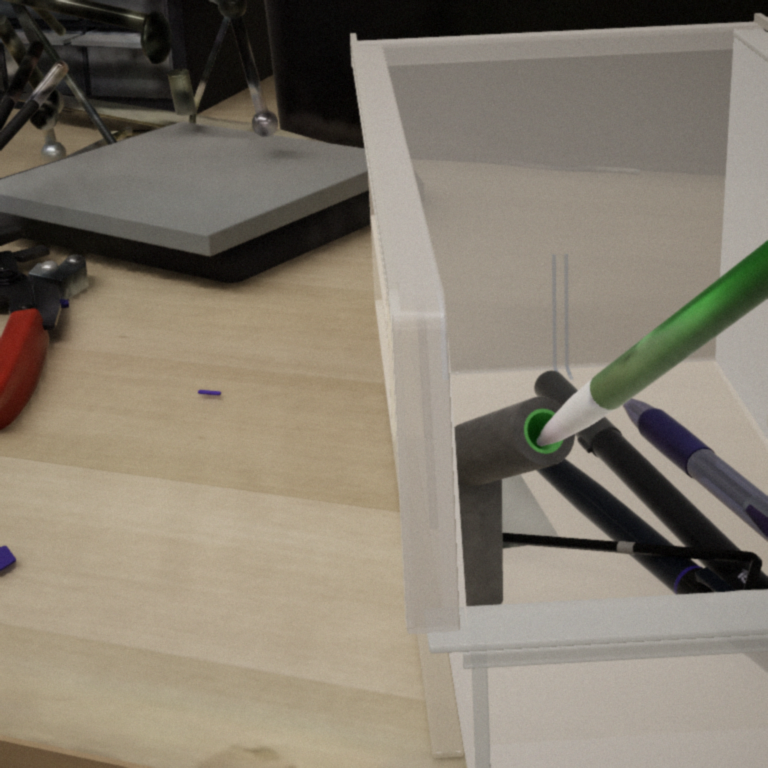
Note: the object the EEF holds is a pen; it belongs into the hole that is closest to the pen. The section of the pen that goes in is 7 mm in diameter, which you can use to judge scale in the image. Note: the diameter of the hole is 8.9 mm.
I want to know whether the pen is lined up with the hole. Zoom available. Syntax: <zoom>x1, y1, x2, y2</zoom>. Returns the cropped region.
<zoom>480, 400, 600, 520</zoom>
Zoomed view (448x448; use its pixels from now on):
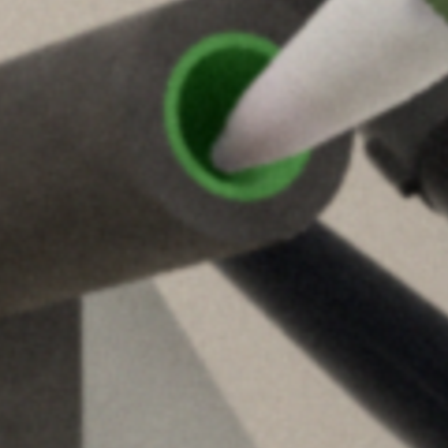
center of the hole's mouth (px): [240, 116]
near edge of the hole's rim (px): [180, 134]
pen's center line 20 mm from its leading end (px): [373, 44]
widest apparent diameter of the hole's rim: 141 px
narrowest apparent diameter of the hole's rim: 123 px
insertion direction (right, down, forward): [-0.37, 0.17, 0.91]
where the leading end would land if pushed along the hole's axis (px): [201, 167]
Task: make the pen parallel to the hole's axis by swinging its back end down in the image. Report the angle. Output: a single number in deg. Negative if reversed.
11.7
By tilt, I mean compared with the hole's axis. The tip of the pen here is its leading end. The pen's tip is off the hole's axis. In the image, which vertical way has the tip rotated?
Down
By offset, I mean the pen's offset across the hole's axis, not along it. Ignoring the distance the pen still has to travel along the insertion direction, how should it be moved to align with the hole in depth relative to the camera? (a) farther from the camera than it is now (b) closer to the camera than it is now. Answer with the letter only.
a
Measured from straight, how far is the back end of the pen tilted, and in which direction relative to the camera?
5.2°, away from the camera
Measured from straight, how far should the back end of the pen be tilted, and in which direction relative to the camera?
5.2°, toward the camera
